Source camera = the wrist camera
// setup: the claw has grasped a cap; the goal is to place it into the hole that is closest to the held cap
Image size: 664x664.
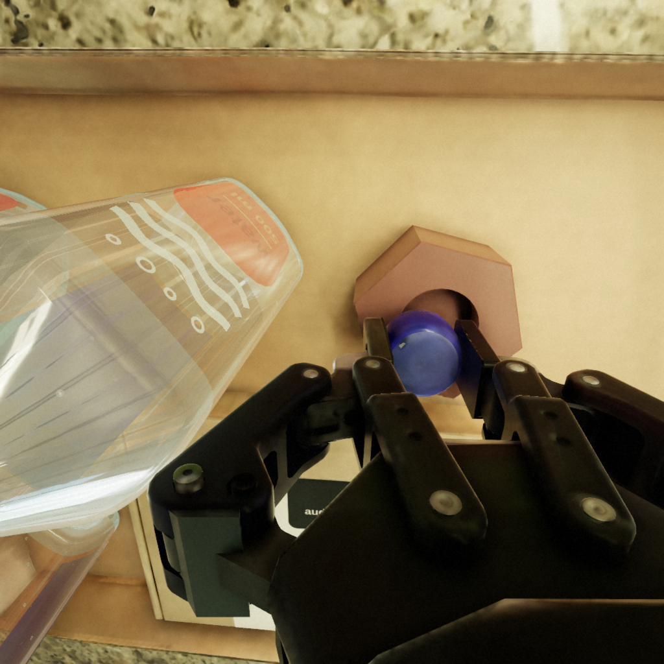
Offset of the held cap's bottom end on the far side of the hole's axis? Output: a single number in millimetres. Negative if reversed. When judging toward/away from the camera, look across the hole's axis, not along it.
4
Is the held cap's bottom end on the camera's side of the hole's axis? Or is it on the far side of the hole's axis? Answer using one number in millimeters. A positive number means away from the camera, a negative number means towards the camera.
4
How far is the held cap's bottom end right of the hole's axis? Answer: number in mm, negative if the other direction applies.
-10
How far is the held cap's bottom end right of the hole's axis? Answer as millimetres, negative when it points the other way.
-10
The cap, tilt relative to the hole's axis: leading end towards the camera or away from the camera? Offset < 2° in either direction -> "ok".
Away
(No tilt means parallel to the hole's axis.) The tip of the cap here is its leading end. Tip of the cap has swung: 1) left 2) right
1
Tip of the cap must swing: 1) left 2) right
2
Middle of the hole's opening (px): (438, 326)
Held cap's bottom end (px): (417, 343)
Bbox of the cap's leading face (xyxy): [380, 308, 453, 376]
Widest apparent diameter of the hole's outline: 81 px
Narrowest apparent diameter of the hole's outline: 72 px
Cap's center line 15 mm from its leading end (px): (421, 357)
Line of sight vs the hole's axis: 24°
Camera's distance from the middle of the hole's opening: 17.8 cm
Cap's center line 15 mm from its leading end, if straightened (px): (420, 360)
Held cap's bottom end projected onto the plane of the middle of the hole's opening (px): (416, 341)
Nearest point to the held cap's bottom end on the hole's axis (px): (438, 328)
